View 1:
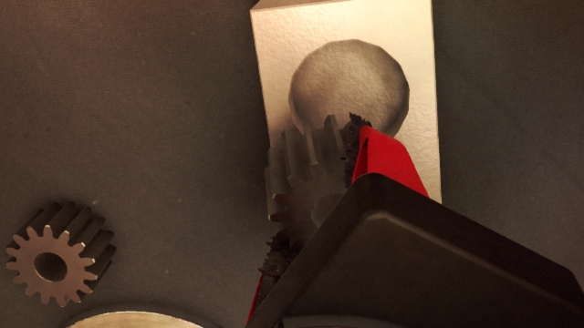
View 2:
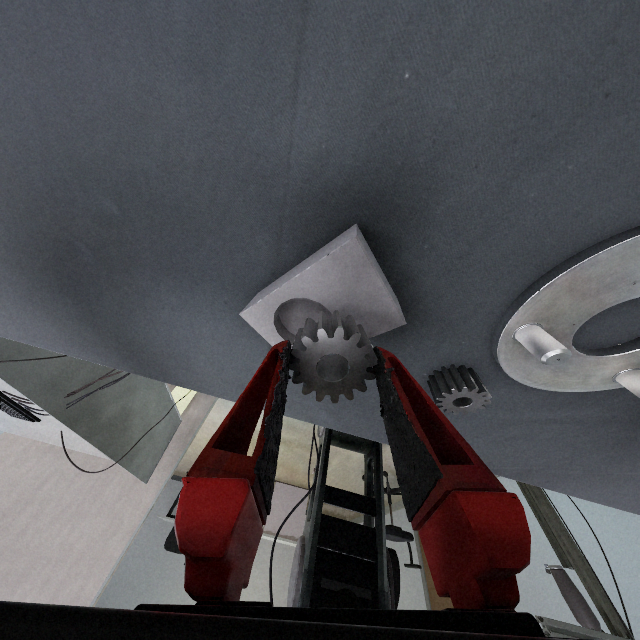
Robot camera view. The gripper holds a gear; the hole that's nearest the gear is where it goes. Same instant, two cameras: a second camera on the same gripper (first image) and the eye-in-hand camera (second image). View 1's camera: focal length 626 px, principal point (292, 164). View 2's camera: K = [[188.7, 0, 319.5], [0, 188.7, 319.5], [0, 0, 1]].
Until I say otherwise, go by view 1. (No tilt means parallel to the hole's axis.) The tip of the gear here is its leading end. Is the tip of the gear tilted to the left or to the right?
The tip is tilted to the left.

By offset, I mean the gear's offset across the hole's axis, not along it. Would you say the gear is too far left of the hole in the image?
Yes

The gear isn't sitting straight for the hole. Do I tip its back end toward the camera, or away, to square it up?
Toward

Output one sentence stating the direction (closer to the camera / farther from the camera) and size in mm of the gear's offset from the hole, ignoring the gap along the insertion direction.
The gear is 19 mm farther from the camera.
